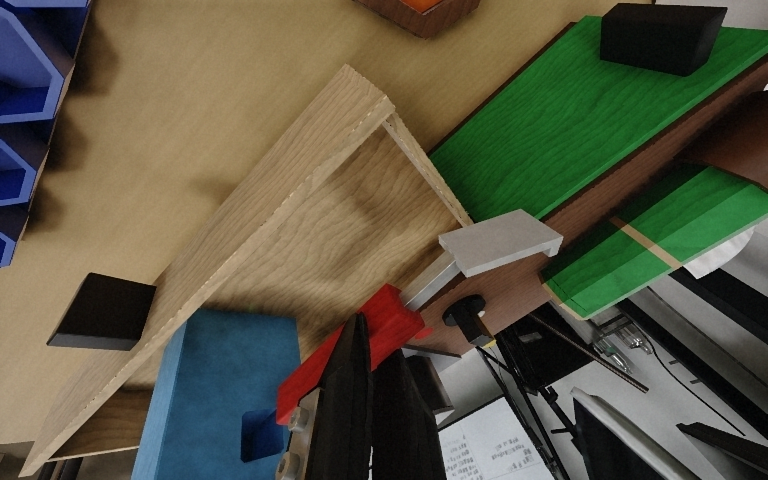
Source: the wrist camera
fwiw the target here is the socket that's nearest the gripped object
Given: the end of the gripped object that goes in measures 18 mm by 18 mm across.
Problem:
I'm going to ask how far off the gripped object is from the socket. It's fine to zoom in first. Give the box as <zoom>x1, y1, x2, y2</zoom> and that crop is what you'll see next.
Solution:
<zoom>210, 340, 350, 480</zoom>
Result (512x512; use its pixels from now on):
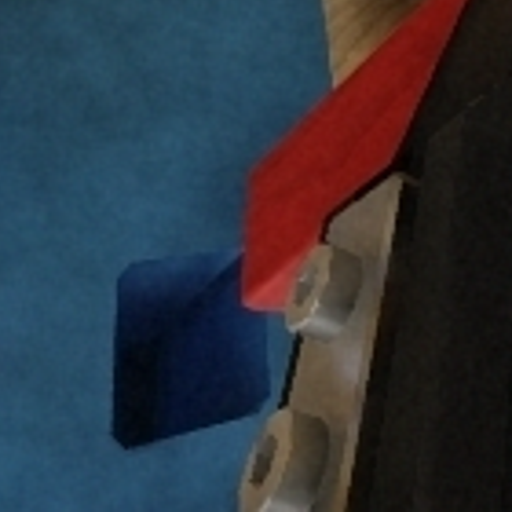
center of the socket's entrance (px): (194, 337)
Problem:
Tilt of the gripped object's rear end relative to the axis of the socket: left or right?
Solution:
right
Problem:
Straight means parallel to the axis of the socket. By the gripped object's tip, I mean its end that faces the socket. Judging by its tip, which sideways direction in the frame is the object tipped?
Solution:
Left
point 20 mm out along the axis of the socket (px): (263, 275)
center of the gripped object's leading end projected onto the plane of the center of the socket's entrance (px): (218, 315)
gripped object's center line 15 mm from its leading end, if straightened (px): (358, 190)
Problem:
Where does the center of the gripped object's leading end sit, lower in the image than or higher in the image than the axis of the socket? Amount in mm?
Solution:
higher, 3.5 mm
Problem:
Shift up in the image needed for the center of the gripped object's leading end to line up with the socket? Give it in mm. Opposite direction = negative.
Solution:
-3.5
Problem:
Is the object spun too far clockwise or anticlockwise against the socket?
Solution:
clockwise
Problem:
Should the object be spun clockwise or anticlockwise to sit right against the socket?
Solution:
anticlockwise
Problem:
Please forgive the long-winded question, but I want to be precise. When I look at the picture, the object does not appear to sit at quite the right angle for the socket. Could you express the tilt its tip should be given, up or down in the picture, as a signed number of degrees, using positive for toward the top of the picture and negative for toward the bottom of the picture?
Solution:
+5.0°
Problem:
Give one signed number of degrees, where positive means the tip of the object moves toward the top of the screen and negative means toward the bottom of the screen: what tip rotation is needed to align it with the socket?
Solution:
5.0
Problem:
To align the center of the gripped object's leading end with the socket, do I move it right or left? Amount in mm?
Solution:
left, 2.2 mm
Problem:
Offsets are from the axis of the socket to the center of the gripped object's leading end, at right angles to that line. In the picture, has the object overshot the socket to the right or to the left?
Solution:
It has overshot to the right.
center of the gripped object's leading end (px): (300, 241)
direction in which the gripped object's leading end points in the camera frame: [-0.67, 0.69, 0.26]
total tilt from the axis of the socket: 5.8 deg
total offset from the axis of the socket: 4.1 mm
